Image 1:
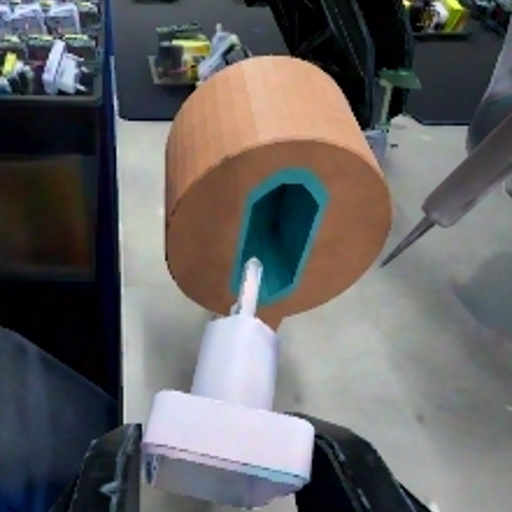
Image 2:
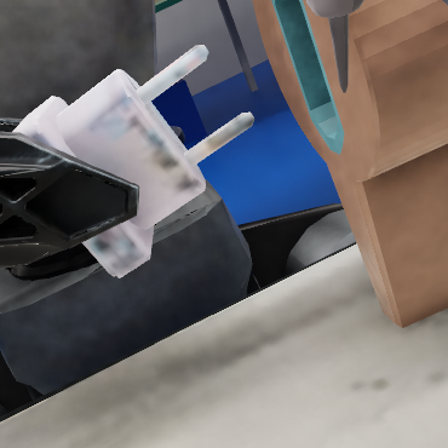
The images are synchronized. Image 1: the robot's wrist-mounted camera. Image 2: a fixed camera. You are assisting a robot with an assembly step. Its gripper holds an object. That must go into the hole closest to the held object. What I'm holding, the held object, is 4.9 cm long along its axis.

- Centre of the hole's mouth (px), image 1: (274,247)
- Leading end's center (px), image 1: (246,284)
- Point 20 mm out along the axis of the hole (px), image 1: (285,303)
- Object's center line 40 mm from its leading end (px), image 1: (217,445)
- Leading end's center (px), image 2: (230,82)
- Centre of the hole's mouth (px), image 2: (305,61)
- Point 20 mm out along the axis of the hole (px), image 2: (221,100)
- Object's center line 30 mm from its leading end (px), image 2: (127,156)
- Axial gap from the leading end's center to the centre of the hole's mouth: 15.1 mm
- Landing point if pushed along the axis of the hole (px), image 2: (290,55)
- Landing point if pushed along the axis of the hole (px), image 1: (240,243)
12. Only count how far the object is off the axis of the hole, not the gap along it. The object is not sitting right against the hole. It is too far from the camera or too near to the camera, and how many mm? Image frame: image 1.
Too near to the camera, by 3.9 mm.
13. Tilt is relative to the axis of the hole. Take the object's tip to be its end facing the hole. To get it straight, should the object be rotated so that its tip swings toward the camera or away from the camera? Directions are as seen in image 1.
Away from the camera
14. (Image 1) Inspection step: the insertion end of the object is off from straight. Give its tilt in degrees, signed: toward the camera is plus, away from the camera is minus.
9°
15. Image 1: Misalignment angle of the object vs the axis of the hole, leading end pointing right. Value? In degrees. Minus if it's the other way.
16
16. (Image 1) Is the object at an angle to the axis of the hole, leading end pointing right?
Yes
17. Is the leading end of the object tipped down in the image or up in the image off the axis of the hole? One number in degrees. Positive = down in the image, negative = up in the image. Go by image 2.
-11
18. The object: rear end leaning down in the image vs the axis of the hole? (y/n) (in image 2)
Yes
